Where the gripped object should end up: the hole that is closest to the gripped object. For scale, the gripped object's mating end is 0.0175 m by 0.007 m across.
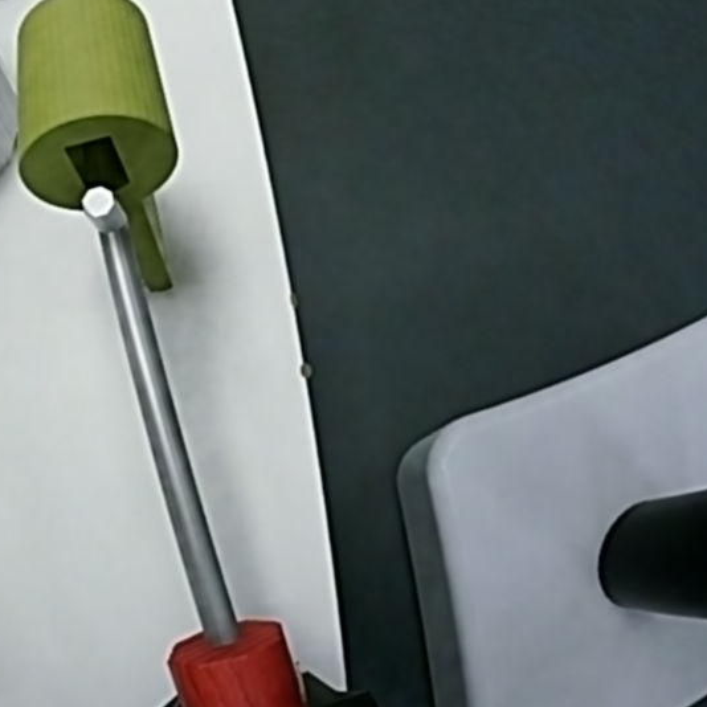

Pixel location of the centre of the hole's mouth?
[99, 168]
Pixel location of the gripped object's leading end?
[103, 202]
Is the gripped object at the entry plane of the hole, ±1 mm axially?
No
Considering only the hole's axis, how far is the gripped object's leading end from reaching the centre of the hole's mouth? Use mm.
8 mm
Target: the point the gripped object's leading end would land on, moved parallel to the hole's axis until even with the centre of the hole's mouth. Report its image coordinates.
[100, 175]
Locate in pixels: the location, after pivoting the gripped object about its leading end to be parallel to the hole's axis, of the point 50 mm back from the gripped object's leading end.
[137, 413]
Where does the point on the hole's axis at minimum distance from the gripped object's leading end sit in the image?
[103, 195]
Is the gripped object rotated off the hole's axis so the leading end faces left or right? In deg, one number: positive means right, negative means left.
-4.3
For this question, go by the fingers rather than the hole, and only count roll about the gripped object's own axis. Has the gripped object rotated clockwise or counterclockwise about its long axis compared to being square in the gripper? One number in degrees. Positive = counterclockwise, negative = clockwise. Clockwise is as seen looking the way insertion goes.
0.6
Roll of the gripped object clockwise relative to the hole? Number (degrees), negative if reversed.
0.7
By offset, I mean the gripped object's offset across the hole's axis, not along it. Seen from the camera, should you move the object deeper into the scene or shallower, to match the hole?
Shallower
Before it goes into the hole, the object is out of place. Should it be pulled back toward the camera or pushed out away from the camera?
Pulled back
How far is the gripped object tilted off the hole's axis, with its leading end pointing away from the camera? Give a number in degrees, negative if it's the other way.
-8.6
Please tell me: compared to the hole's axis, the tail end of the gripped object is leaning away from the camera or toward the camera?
Away
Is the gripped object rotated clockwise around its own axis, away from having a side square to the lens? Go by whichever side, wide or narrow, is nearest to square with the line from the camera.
No
